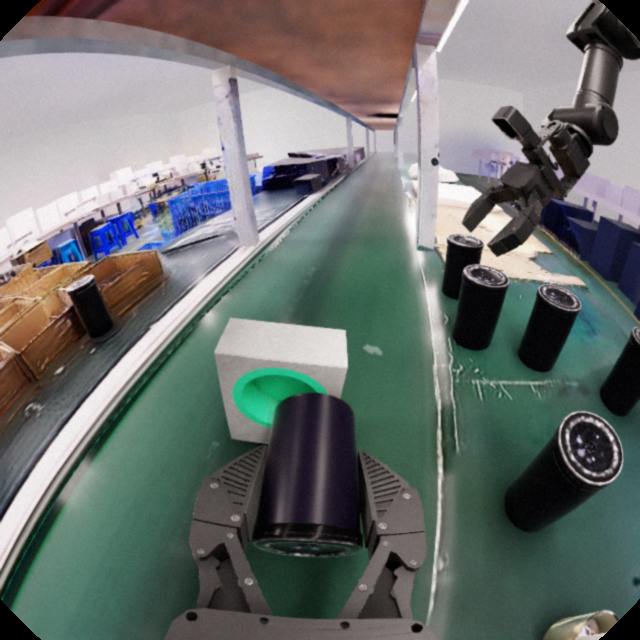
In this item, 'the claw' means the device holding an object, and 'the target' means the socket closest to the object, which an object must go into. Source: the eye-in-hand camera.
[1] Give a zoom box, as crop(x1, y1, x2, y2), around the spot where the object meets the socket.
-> crop(140, 320, 440, 620)
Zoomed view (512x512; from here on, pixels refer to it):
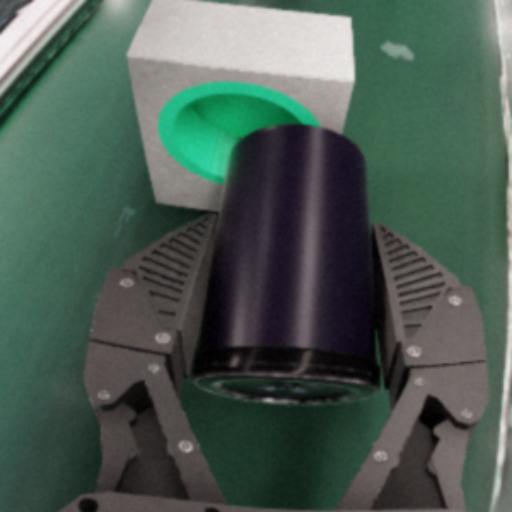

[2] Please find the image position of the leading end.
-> [297, 167]

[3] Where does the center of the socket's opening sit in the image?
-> [240, 141]

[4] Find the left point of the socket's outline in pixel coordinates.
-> [172, 132]

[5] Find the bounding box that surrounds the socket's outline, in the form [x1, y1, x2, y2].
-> [172, 93, 310, 181]

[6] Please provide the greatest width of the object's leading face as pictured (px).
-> 139 px

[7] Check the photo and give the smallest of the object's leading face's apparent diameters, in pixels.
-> 79 px

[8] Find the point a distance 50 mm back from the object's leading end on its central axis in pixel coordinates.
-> [291, 270]

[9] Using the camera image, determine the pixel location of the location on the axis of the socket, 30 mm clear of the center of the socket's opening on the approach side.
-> [231, 196]

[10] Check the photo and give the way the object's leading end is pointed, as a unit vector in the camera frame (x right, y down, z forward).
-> [0.03, -0.58, 0.81]

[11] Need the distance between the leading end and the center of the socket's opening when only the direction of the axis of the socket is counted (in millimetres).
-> 12.7 mm

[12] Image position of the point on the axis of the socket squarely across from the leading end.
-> [236, 163]

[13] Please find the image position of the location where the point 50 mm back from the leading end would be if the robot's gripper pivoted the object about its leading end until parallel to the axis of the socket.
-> [291, 270]

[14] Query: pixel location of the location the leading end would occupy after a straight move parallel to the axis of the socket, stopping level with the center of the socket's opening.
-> [298, 145]

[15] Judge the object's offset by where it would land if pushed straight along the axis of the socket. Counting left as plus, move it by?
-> 26.6 mm

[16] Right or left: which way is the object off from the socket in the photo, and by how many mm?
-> Right, 26.6 mm

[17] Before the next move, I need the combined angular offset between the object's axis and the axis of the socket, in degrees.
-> 1°
